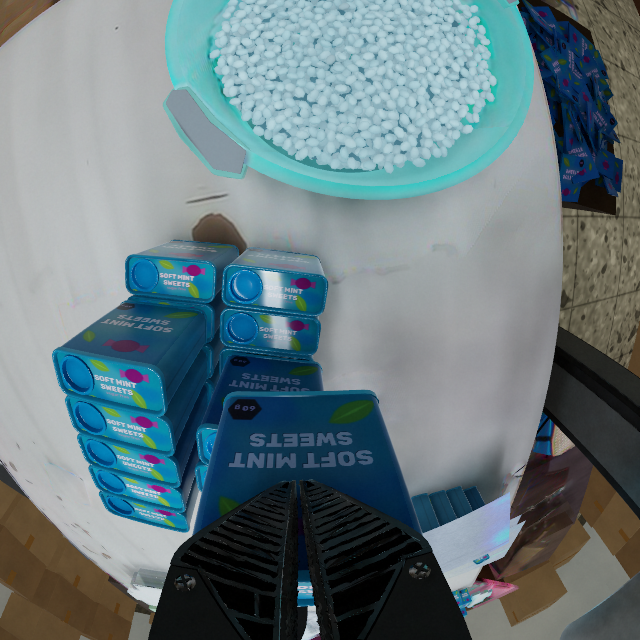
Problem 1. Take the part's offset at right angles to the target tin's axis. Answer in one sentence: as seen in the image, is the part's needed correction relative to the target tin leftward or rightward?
Its needed correction is leftward.

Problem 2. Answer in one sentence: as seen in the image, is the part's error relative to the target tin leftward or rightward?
Its error is rightward.

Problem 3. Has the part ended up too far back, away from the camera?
Yes

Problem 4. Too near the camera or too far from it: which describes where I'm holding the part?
Too far from it.

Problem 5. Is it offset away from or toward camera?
Away

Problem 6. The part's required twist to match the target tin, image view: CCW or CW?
CW

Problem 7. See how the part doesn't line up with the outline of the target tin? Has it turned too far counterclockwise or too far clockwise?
counterclockwise

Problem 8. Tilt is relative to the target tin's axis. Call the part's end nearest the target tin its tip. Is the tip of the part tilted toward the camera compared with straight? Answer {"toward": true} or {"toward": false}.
{"toward": true}
